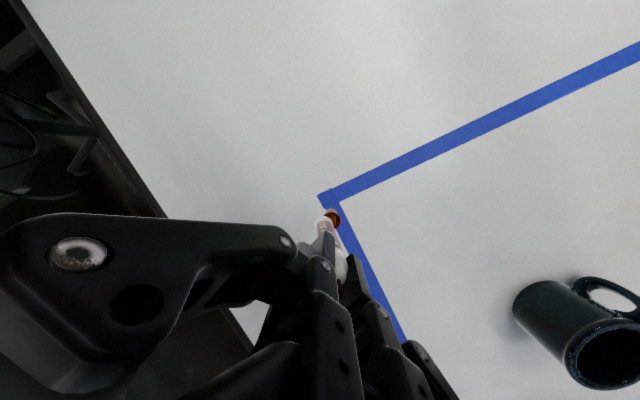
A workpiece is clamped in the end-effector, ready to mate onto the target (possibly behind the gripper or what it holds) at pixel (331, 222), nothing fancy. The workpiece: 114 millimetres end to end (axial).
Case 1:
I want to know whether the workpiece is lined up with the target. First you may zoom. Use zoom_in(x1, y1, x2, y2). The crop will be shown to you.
zoom_in(280, 180, 380, 280)
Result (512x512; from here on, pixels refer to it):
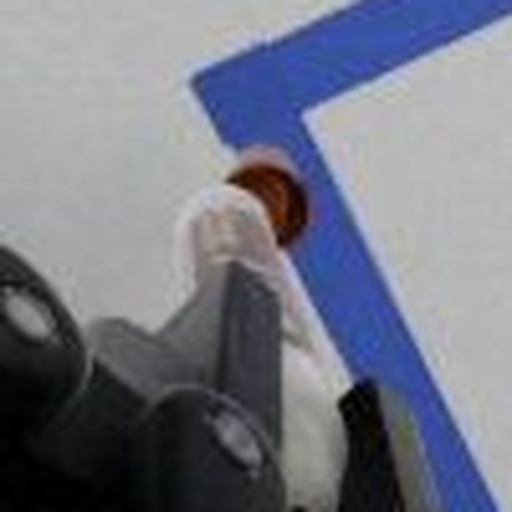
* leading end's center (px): (221, 230)
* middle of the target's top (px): (262, 219)
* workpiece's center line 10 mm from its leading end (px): (224, 245)
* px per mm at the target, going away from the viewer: 4.9
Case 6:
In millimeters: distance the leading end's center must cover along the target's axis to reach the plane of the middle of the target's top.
Hard to tell from this far: probably 2 to 24 mm. A closer look would settle it.
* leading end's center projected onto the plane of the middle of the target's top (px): (222, 220)
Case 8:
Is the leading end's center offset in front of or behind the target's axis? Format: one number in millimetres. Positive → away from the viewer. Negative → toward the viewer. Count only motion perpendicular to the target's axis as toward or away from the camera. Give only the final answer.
1
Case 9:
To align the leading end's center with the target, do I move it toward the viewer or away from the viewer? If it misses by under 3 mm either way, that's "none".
none
